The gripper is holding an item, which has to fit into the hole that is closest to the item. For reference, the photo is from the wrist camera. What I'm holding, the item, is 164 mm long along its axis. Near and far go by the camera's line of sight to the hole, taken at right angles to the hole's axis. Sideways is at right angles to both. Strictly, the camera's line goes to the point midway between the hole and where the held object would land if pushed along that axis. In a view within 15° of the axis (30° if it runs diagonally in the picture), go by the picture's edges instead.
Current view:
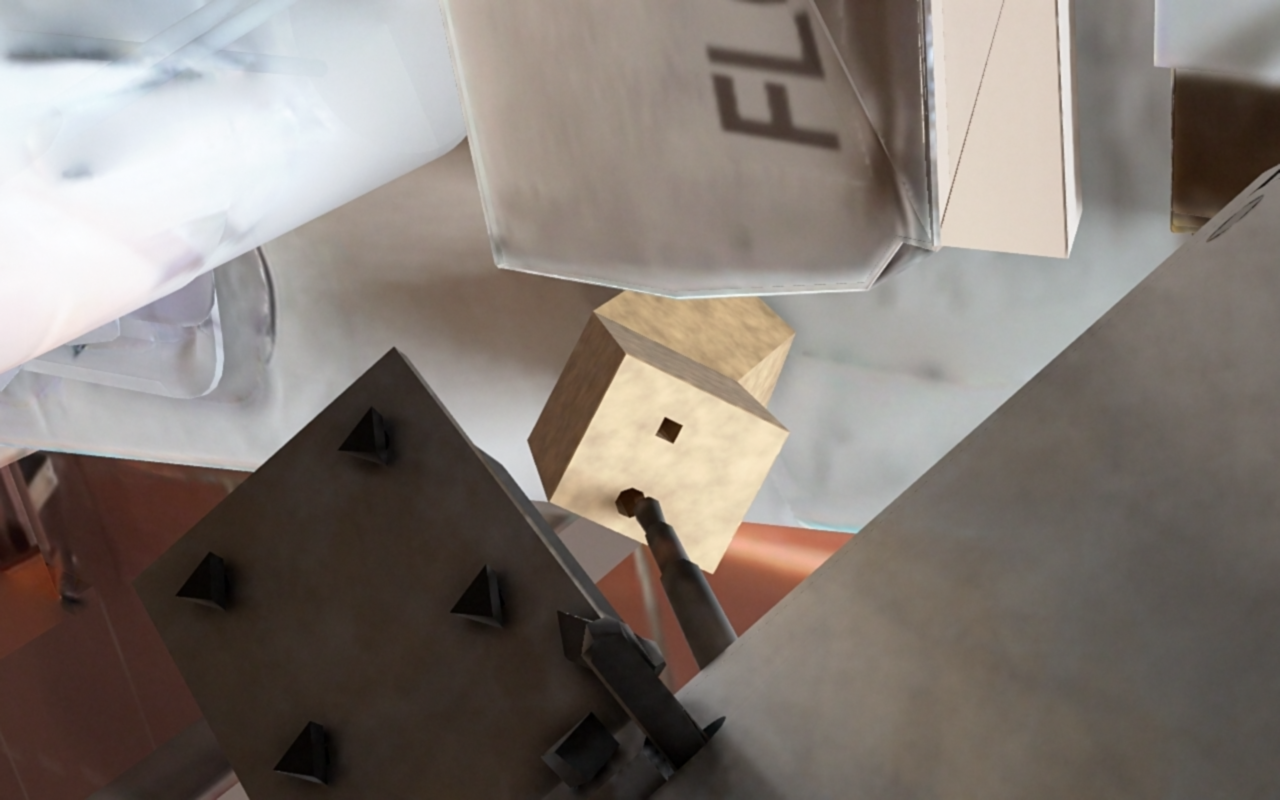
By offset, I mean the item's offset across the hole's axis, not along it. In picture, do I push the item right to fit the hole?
No

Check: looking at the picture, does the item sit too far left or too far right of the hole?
Too far right

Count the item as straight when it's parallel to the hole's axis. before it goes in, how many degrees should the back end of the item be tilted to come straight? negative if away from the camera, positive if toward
-1.8°

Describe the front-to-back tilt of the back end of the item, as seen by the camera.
Leaning toward the camera

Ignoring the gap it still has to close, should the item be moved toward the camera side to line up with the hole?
Yes

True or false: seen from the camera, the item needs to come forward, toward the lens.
True

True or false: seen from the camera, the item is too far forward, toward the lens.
False
